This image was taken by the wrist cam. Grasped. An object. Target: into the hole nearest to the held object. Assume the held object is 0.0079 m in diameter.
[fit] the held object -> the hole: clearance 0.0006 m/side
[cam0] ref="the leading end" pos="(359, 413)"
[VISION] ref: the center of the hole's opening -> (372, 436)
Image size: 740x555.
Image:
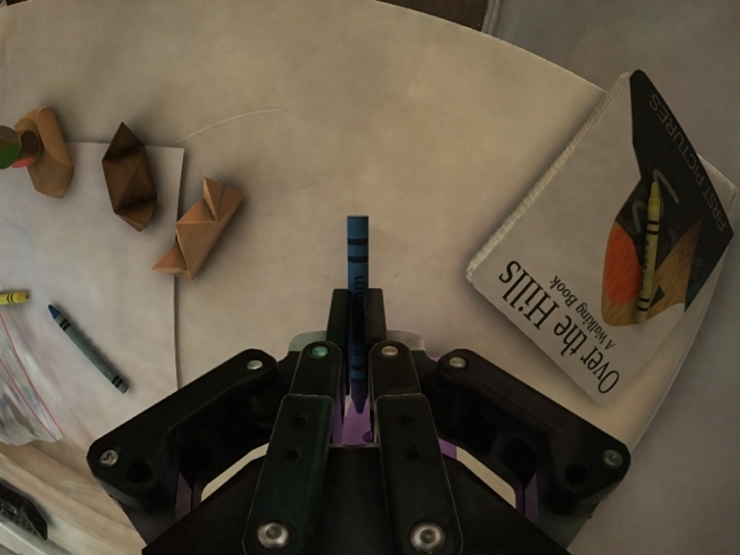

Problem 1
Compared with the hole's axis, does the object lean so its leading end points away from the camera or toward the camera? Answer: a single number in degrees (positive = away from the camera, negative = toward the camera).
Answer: -0.8
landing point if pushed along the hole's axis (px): (361, 427)
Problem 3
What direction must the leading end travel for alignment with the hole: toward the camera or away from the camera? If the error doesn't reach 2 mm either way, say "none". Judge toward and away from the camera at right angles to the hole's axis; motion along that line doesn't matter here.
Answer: toward
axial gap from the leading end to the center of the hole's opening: 8.3 mm
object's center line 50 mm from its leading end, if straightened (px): (347, 310)
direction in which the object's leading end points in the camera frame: [0.00, 0.97, 0.26]
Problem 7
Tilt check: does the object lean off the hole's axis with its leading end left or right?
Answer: left
